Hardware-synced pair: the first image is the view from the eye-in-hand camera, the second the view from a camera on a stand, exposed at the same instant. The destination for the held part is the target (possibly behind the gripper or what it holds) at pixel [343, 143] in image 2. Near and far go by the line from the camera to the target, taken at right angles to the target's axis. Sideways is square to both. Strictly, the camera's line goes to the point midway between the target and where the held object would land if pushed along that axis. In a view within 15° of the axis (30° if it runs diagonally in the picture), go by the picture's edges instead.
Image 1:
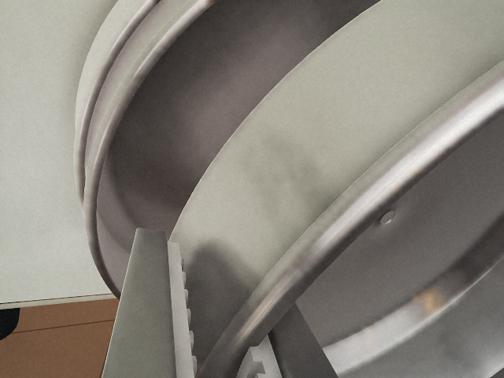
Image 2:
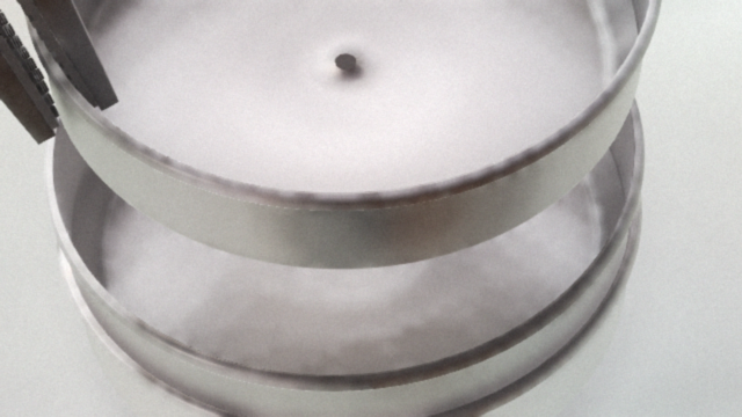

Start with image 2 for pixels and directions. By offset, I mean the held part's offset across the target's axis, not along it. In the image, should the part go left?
Yes
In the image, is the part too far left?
No
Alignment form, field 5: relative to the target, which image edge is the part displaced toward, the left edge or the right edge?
Right edge
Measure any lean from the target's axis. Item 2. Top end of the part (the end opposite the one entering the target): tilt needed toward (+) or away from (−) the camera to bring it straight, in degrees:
-2°
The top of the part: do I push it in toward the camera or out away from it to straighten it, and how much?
Out away from the camera, 2 degrees
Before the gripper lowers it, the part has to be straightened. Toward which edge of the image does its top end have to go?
Left
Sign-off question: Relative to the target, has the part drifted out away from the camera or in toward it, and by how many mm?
Out away from the camera, 7 mm
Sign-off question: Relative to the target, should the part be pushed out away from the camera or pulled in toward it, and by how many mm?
In toward the camera, 7 mm
